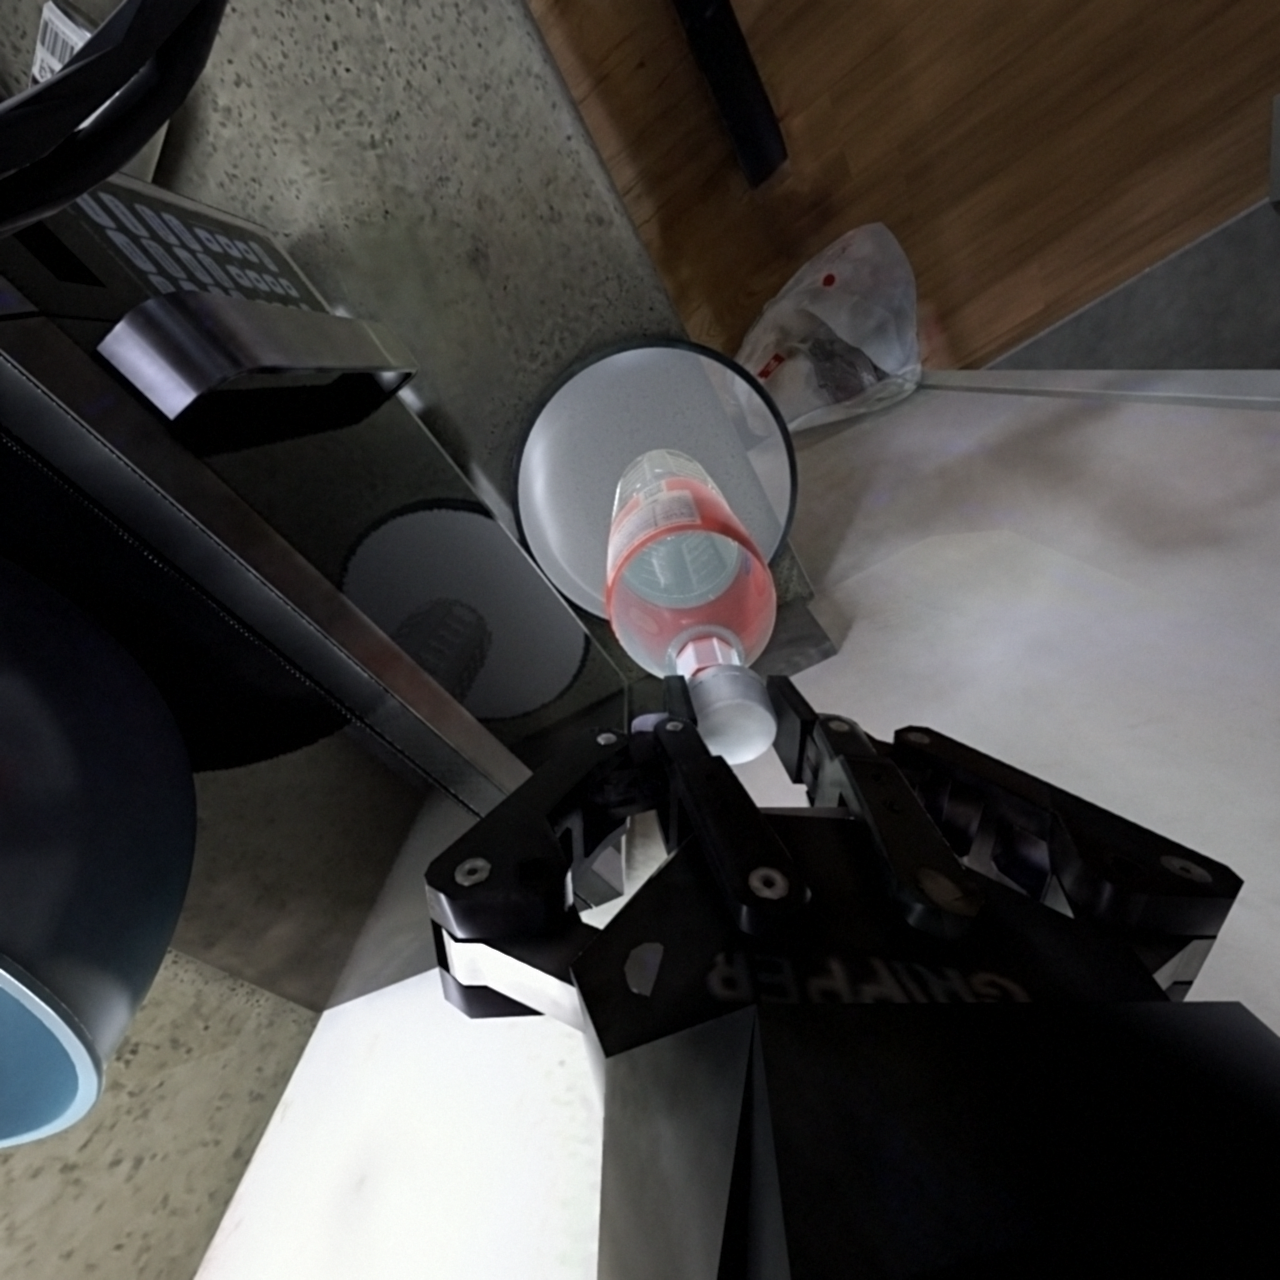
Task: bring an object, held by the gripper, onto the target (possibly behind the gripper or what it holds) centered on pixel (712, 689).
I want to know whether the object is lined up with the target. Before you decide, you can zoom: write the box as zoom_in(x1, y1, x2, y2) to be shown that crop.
zoom_in(660, 620, 810, 770)
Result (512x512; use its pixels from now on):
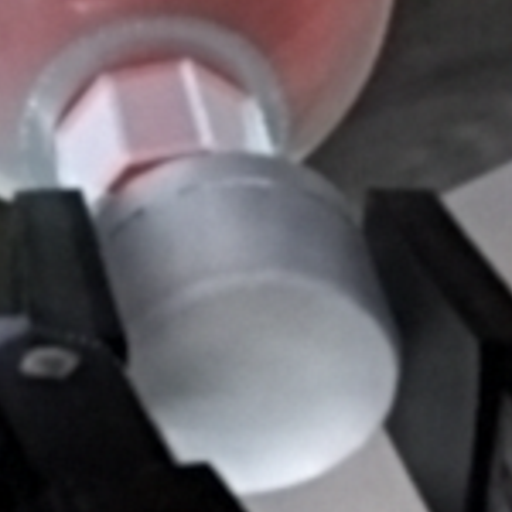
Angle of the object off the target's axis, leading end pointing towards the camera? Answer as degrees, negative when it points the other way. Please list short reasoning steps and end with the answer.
If it were straight, the object would be seen about 39° from end-on
It's seen about 42° from end-on
Its back end leans 42 - 39 = 3° further from the camera, so its leading end points nearer to the camera
Answer: 3
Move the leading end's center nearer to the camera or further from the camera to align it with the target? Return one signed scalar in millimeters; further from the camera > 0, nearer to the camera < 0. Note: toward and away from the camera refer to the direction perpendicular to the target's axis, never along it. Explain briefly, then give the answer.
Leading end at (216, 263), target at (178, 235)
Gap along the axis ≈ 3.5 mm
Pushed straight on, it lands at (211, 244)
Its miss has a component of 16.0 px further from the camera
Scale that way ≈ 7.17 px/mm
Offset = 16.0 / 7.17 = 2.2 mm
Answer: -2.2
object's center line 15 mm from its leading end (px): (242, 359)
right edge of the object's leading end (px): (358, 230)
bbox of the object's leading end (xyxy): [75, 149, 358, 367]
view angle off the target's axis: 38°
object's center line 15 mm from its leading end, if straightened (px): (241, 354)
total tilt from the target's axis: 3°
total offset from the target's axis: 4.0 mm
